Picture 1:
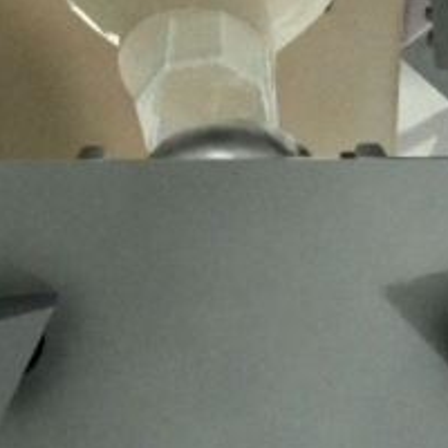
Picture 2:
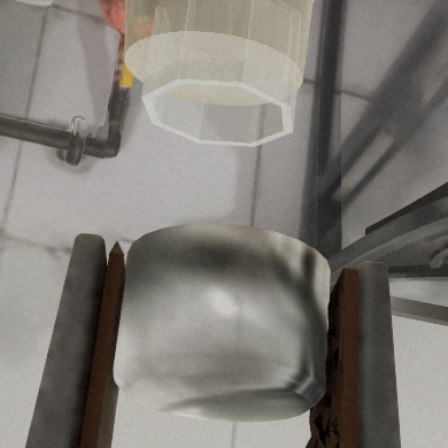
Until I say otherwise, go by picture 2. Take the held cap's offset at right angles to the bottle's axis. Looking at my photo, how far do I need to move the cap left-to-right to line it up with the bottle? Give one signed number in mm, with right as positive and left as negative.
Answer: -4 mm
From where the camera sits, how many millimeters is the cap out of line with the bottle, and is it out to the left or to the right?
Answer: 4 mm, to the right
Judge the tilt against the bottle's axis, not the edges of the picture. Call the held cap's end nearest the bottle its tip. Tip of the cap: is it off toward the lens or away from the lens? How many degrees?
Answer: Away from the lens, 7°
